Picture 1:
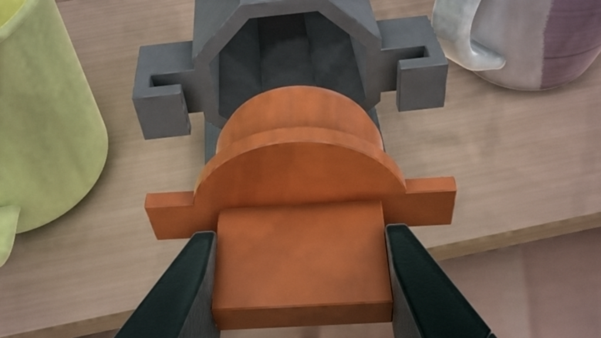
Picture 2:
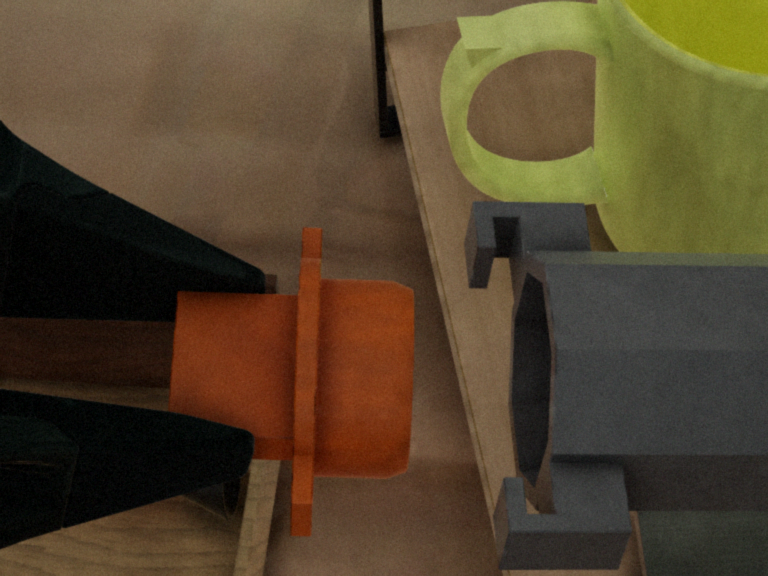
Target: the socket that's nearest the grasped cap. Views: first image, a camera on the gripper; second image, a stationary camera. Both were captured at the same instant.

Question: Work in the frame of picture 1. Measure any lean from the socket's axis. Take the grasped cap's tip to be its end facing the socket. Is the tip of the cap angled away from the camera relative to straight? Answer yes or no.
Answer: no

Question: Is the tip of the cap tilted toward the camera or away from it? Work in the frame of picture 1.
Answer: toward

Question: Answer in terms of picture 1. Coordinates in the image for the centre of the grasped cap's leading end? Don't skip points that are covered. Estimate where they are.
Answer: [299, 142]

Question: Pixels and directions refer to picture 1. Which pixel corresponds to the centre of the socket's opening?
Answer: [290, 82]

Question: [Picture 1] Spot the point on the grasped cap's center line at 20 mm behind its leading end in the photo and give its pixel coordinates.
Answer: [300, 209]

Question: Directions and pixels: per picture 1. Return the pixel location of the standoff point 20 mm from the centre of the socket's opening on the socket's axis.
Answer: [296, 131]

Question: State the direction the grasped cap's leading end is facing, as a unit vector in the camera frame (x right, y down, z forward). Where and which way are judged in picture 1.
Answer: [-0.02, -0.74, 0.67]

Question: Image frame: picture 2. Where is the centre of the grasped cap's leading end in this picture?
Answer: [409, 380]

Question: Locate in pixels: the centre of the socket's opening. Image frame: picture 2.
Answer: [530, 379]

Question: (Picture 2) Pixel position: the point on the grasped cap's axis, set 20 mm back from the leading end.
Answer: [306, 376]

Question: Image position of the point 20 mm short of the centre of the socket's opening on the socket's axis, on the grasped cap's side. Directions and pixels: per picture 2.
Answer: [429, 378]

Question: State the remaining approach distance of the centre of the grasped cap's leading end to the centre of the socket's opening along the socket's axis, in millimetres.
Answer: 23.8 mm

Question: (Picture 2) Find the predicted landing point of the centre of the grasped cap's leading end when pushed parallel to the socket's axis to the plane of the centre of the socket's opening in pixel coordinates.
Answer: [530, 381]

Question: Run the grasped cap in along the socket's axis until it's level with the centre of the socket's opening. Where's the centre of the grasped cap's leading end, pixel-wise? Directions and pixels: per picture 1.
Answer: [291, 82]

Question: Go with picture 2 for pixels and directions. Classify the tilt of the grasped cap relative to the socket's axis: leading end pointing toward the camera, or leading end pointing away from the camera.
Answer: toward
